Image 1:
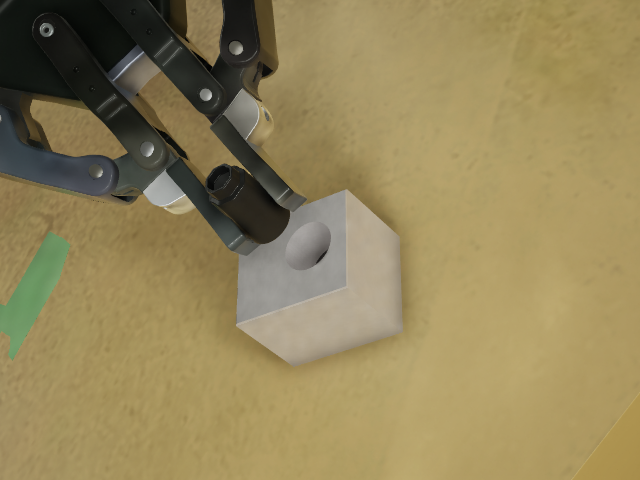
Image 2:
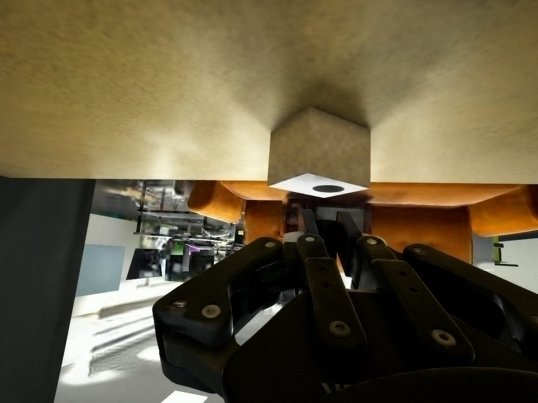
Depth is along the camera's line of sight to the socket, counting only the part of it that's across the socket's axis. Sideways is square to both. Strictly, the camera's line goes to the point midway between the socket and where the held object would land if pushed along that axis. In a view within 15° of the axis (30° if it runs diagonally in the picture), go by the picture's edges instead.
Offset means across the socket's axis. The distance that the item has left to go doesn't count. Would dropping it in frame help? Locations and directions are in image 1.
No
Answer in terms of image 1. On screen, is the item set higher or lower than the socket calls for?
lower
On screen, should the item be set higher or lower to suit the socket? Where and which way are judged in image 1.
higher
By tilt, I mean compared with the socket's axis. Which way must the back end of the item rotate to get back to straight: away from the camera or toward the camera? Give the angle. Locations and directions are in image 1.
Toward the camera, 3°
